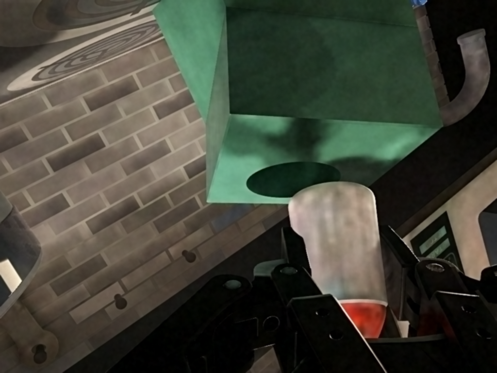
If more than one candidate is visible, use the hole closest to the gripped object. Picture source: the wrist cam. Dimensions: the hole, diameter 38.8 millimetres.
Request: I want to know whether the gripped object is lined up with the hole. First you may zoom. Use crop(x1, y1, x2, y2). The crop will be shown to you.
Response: crop(190, 90, 470, 370)
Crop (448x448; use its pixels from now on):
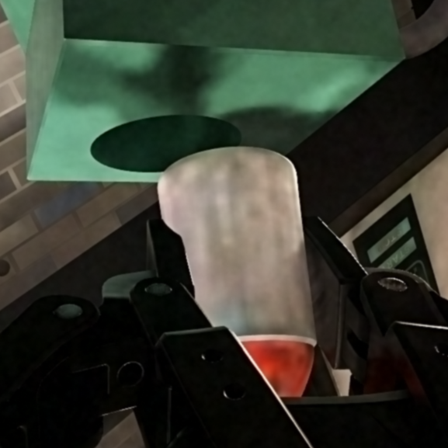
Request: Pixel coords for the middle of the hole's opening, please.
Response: [165, 146]
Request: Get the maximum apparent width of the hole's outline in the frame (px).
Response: 151
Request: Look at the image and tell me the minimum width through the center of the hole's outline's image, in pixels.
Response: 56
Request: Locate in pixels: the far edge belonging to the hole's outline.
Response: [170, 171]
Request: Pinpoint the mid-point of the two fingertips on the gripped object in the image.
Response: [227, 252]
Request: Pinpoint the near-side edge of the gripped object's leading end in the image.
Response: [224, 144]
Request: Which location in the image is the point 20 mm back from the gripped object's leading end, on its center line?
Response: [233, 246]
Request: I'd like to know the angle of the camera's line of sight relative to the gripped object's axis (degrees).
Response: 66
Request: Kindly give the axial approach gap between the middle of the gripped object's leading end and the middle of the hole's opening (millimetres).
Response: 6
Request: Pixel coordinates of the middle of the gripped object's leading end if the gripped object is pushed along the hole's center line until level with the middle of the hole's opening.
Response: [221, 153]
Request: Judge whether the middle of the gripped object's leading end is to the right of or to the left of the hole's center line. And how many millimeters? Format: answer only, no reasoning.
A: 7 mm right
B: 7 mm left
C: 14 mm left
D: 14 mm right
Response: D
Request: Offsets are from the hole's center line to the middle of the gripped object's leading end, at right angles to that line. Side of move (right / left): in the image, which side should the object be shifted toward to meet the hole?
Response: Left
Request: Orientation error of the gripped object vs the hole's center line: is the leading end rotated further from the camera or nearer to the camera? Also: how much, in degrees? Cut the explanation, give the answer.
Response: 5 degrees further
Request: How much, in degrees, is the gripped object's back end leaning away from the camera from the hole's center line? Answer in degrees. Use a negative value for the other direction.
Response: -5
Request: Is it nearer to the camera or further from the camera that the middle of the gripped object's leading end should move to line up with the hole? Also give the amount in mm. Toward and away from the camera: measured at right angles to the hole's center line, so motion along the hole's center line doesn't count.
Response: 9 mm nearer
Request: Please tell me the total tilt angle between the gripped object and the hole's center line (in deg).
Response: 5
